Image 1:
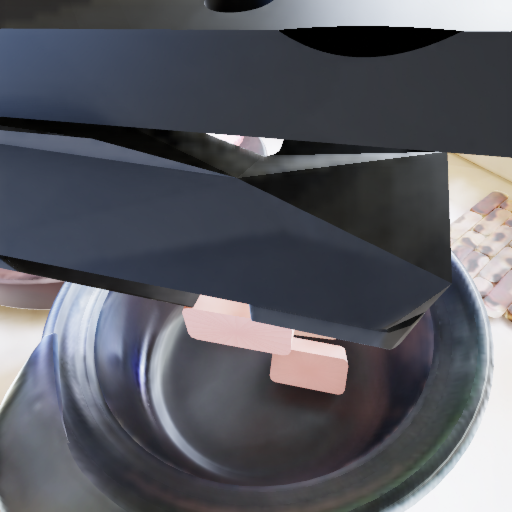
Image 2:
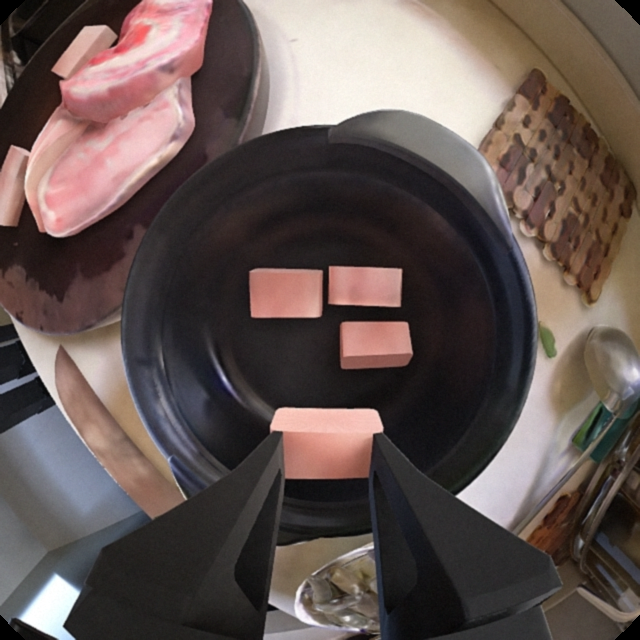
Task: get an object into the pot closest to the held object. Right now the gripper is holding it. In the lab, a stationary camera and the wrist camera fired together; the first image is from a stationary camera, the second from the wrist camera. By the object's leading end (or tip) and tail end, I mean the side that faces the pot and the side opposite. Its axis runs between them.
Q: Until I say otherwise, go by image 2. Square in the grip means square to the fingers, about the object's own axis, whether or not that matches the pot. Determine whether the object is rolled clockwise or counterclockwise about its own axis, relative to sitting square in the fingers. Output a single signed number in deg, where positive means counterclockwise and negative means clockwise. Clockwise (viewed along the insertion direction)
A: 1
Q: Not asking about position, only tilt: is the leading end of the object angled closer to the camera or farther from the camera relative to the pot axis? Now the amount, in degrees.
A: farther, 1°
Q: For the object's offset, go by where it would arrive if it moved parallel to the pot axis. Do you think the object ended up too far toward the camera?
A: No
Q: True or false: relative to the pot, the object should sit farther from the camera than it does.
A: False
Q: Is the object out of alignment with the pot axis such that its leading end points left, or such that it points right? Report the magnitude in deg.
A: 0°
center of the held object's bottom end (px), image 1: [245, 325]
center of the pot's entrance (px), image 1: [256, 276]
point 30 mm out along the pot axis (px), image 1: [253, 224]
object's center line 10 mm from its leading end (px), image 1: [243, 309]
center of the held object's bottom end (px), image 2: [326, 431]
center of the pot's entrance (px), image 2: [321, 365]
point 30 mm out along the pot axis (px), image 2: [317, 398]
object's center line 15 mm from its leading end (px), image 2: [326, 451]
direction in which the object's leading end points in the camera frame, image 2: [0.03, -0.14, 0.99]
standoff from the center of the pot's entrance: 0.0009 m
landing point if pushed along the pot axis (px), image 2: [327, 430]
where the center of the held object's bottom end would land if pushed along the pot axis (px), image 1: [245, 326]
